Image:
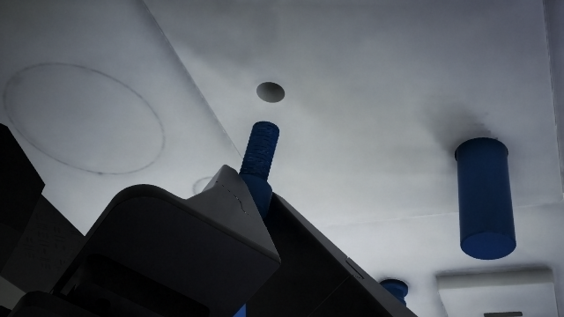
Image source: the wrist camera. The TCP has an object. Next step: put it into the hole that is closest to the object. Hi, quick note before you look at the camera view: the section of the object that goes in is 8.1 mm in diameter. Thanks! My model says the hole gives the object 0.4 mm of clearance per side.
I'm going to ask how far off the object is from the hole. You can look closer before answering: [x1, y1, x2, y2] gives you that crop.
[150, 40, 360, 250]
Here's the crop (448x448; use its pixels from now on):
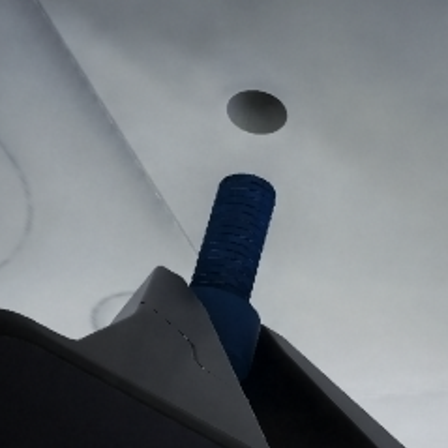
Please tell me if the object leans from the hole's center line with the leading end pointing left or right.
Right
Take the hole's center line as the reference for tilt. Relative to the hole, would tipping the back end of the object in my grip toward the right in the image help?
Yes
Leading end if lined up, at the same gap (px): (236, 210)
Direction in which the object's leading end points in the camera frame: [0.20, -0.81, 0.55]
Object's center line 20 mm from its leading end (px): (214, 311)
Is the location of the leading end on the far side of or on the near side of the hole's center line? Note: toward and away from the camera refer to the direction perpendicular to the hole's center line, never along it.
Near side
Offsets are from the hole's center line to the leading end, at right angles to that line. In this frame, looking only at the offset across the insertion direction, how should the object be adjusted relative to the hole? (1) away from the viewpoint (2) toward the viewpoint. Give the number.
1
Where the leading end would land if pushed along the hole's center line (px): (267, 93)
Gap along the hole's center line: 20 mm
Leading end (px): (247, 191)
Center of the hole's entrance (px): (256, 113)
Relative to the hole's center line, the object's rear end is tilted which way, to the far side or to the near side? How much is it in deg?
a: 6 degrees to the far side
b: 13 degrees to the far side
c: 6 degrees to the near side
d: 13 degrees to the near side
a
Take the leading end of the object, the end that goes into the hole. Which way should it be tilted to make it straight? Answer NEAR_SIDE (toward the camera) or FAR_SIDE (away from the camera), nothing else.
FAR_SIDE
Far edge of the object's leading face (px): (244, 207)
